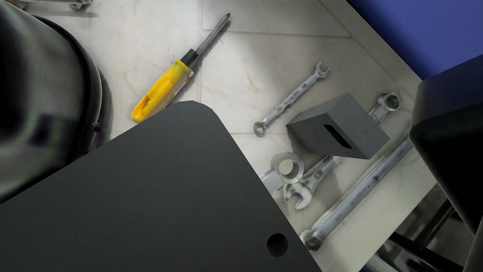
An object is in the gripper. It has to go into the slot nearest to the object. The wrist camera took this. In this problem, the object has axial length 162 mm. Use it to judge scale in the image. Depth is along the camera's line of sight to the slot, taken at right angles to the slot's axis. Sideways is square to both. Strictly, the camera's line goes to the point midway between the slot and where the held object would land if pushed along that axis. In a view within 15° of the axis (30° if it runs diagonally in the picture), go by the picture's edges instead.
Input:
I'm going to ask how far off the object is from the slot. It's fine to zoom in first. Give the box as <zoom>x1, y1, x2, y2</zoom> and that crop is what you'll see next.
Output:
<zoom>230, 60, 360, 190</zoom>
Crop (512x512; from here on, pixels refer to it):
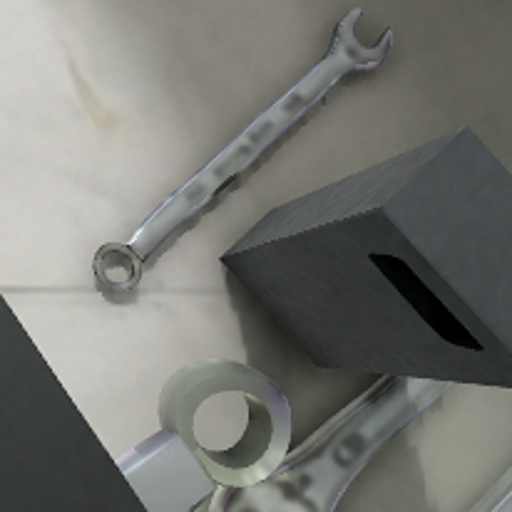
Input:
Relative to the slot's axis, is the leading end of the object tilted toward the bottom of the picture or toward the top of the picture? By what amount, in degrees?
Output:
Down, 9°
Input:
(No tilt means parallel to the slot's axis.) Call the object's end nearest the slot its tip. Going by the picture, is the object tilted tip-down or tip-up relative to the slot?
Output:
tip-down
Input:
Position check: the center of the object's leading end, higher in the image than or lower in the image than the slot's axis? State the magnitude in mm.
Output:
Higher, 7.4 mm
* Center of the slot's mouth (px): (422, 301)
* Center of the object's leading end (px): (275, 387)
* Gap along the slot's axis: 31.9 mm
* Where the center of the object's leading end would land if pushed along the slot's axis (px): (392, 273)
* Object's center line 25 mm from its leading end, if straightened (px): (179, 480)
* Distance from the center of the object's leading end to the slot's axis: 7.5 mm
